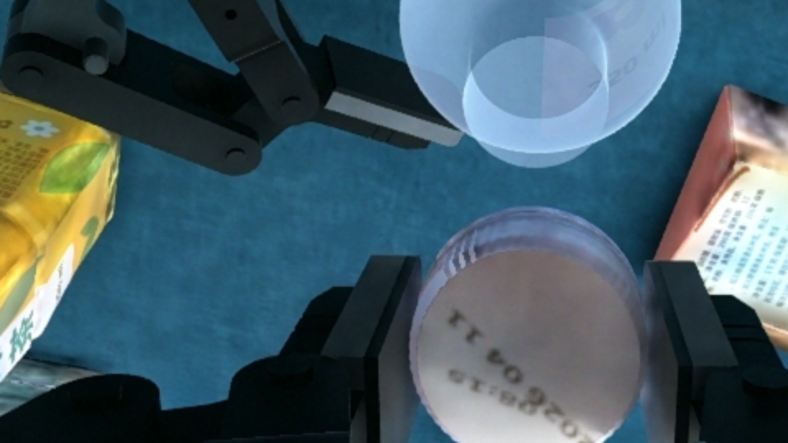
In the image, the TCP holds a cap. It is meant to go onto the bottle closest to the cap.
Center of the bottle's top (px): (535, 104)
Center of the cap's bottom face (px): (530, 315)
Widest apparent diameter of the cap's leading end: 223 px
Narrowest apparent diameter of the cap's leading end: 214 px
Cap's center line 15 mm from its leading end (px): (529, 348)
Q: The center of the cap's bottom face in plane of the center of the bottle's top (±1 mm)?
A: No
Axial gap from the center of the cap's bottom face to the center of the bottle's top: 38 mm
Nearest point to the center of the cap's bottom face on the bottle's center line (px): (533, 225)
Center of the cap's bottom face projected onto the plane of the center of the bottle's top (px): (533, 183)
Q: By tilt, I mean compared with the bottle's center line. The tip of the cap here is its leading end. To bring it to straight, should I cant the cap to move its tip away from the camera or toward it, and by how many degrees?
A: Tip toward the camera, 20°
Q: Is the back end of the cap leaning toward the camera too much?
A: Yes
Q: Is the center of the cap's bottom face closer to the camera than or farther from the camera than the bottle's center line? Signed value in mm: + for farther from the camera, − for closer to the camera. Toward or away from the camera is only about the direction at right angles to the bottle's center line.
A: +16
